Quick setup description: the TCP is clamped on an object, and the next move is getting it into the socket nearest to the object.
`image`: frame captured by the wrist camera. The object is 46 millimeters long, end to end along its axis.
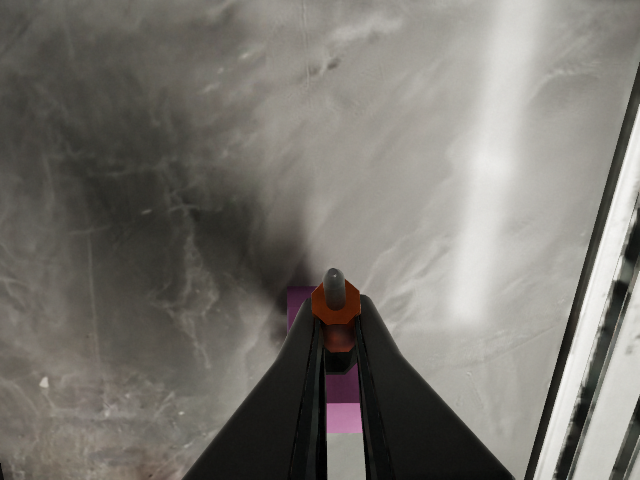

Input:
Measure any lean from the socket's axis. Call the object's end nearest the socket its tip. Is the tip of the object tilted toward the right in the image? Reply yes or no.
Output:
yes
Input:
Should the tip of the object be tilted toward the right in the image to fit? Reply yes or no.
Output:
no
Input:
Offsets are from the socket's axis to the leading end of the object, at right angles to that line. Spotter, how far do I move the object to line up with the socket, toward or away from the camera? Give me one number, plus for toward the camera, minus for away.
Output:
-2 mm
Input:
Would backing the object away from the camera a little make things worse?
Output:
No
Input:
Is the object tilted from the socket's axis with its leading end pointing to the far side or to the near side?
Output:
far side
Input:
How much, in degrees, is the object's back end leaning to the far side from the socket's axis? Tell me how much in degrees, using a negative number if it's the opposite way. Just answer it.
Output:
-8.3
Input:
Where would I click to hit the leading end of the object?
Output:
(338, 331)
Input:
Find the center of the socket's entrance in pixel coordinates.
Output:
(333, 350)
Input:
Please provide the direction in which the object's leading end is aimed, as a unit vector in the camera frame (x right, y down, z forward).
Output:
[0.06, 0.41, 0.91]
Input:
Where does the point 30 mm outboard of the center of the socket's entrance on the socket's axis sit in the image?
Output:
(340, 308)
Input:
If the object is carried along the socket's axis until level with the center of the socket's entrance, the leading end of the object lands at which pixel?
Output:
(334, 357)
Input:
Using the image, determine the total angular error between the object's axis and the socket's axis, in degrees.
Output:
9.4°
